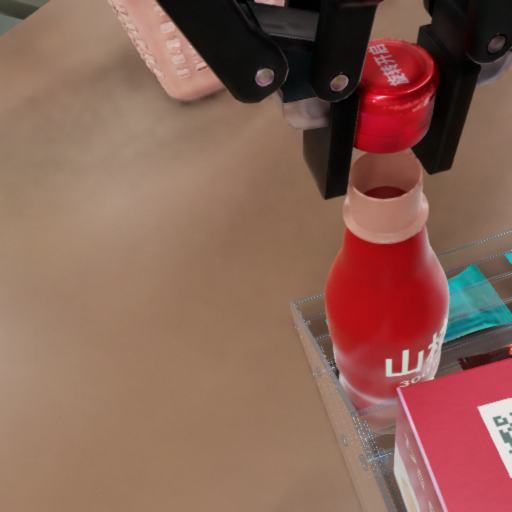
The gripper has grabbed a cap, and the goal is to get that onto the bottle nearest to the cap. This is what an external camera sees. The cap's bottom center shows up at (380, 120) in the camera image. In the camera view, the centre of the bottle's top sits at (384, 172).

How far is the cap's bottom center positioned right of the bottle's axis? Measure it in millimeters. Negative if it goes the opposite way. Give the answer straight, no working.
-1.4

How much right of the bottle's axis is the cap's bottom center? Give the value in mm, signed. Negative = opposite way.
-1.4

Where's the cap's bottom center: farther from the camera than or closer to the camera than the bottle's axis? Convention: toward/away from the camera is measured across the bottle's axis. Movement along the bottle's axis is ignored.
farther

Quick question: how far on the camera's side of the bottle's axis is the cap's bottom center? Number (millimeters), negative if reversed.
-3.9

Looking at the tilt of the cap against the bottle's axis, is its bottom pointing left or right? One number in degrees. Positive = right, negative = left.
-6

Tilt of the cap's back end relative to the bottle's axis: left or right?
right

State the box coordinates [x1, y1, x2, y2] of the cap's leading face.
[332, 89, 429, 154]

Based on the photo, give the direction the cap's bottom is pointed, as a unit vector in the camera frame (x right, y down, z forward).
[0.08, 0.57, 0.82]

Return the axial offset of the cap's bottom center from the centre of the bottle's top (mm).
17.8 mm

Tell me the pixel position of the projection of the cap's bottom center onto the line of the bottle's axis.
(384, 129)

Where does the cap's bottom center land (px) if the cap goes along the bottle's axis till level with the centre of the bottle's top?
(380, 163)
